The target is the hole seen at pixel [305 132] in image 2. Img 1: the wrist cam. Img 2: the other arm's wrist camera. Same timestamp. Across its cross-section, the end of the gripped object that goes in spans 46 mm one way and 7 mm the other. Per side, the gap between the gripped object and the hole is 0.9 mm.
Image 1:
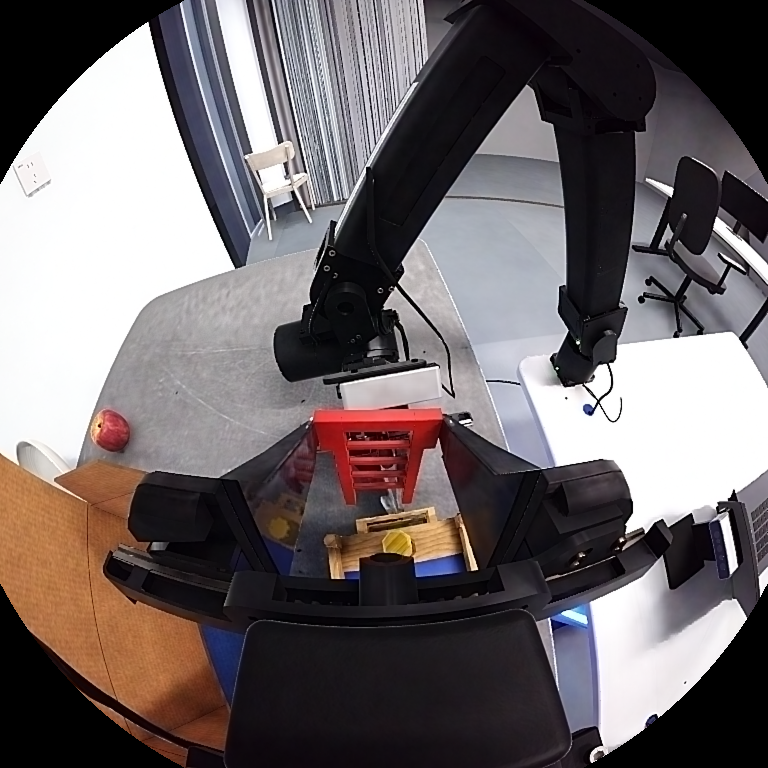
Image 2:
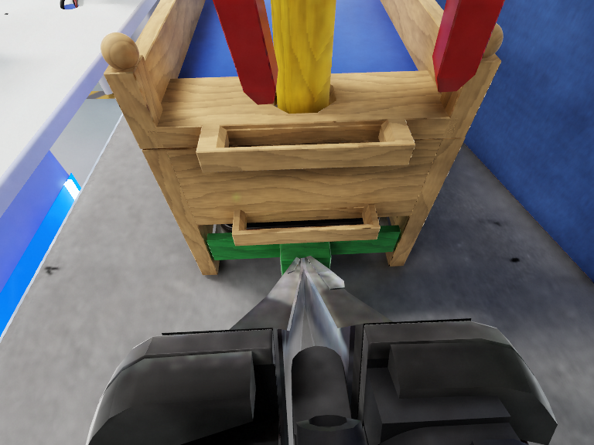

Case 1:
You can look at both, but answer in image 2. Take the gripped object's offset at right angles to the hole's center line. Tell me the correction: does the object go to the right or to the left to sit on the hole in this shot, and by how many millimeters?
To the left, 11 millimeters
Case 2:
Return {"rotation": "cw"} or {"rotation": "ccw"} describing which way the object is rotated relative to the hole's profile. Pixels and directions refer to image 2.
{"rotation": "cw"}
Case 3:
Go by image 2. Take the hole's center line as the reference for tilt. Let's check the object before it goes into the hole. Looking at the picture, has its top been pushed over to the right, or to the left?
Left
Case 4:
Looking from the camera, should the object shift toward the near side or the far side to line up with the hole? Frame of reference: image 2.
Far side
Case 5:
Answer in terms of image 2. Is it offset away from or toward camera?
Toward
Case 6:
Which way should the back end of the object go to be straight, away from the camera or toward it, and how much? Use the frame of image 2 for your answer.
Away from the camera, 10 degrees.
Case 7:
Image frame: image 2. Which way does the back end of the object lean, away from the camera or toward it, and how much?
Toward the camera, 10 degrees.
